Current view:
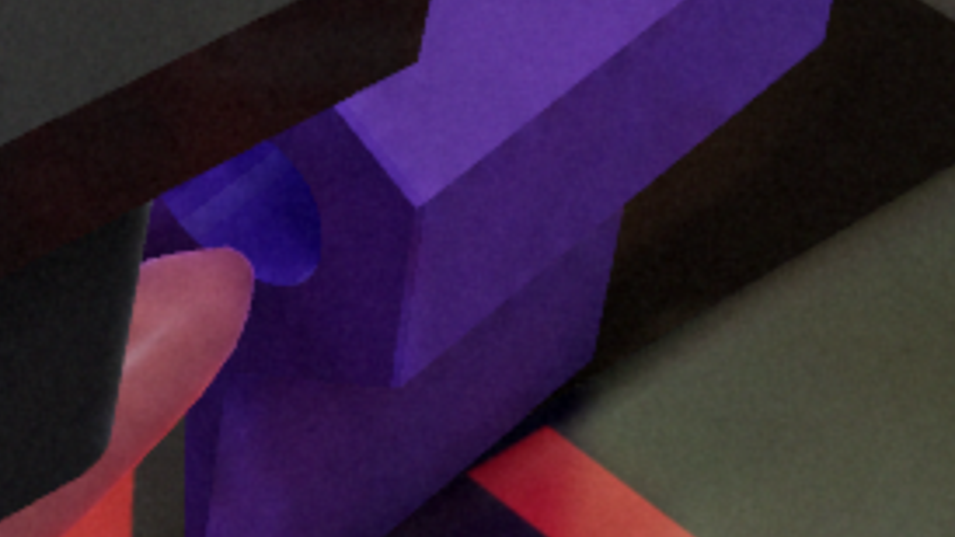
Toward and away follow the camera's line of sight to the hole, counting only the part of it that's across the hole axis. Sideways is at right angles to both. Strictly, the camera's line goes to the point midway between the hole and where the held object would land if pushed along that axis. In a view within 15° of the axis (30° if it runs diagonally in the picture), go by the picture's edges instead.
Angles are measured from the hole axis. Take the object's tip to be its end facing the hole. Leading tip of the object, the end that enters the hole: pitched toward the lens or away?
Toward the lens
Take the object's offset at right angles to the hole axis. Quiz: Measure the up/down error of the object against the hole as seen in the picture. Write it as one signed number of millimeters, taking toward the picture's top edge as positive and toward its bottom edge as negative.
-3.2 mm
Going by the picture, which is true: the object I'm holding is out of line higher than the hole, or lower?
lower
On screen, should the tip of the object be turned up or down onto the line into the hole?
down
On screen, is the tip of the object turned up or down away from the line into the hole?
up
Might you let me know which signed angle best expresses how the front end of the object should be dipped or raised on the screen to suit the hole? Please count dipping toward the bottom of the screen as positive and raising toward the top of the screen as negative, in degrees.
+3°
